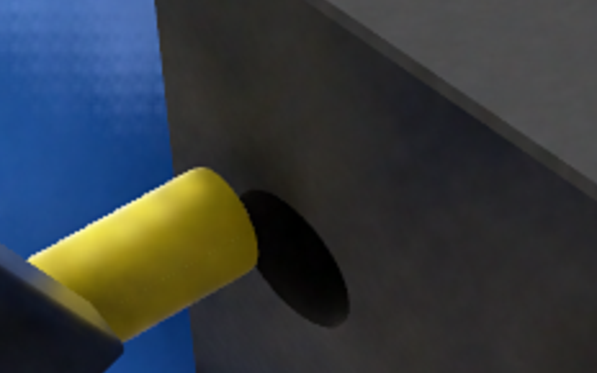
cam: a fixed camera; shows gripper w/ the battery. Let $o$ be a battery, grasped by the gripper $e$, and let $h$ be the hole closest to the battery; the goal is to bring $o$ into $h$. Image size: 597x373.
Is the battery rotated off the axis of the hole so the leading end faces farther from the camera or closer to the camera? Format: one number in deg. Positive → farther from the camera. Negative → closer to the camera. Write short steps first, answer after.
Leading end at (226, 217)
10 mm back along its center line: (131, 270)
If it were straight, that would be at (138, 280)
The difference has a component of 0.2 px farther from the camera
At about 3.95 px/mm, that's 0.2 / 3.95 = 0.1 mm
Its rear end leans asin(0.1 / 10) = 1° that way, so its leading end points closer to the camera
Final answer: -1
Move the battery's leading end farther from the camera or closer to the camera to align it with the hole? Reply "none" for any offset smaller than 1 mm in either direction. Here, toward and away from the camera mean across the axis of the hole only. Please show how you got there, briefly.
Leading end at (226, 217), hole at (291, 259)
Gap along the axis ≈ 3.9 mm
Pushed straight in, it lands at (260, 193)
Its miss has a component of 13.9 px closer to the camera
Scale that way ≈ 4.78 px/mm
Offset = 13.9 / 4.78 = 2.9 mm
Final answer: farther
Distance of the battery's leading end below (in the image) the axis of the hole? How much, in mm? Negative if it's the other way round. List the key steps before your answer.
Leading end at (226, 217), hole at (291, 259)
Gap along the axis ≈ 3.9 mm
Pushed straight in, it lands at (260, 193)
Its miss has a component of 71.8 px up in the image
Scale that way ≈ 11.22 px/mm
Offset = 71.8 / 11.22 = 6.4 mm
Final answer: -6.4
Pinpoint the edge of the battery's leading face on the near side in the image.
(245, 202)
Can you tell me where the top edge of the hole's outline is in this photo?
(242, 192)
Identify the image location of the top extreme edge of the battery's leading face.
(196, 167)
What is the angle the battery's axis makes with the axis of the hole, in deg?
6°
